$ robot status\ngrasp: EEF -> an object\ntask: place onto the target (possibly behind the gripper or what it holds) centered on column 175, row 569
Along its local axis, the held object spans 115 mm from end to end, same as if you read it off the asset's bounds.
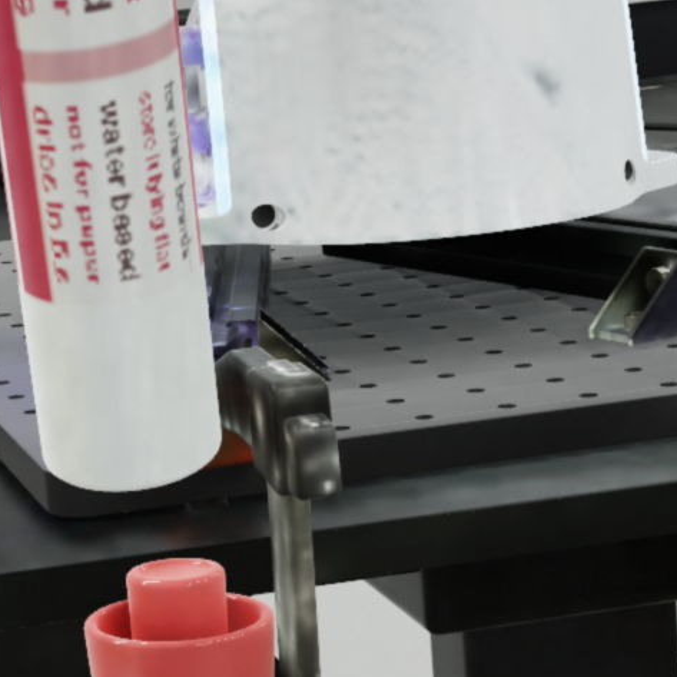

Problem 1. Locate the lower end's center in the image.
(132, 452)
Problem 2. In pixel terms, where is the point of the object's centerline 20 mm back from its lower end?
(108, 257)
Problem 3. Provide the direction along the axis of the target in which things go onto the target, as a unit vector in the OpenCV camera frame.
[0.08, 0.99, 0.15]
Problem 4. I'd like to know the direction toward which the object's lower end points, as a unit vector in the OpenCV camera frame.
[0.13, 0.91, 0.39]
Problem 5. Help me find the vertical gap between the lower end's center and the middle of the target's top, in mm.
13.7
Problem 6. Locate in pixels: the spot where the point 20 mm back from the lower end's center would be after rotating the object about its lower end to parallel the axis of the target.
(116, 242)
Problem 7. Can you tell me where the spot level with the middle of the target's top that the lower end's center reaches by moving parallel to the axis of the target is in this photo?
(143, 592)
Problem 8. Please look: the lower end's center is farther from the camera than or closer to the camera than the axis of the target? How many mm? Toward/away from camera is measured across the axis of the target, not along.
7.8 mm closer
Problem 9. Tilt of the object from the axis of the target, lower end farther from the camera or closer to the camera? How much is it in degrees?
14.3° farther
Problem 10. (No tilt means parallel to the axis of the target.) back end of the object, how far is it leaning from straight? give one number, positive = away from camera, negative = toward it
-14.3°
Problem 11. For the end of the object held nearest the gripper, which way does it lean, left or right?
left
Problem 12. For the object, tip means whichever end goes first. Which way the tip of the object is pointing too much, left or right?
It points too much to the right.
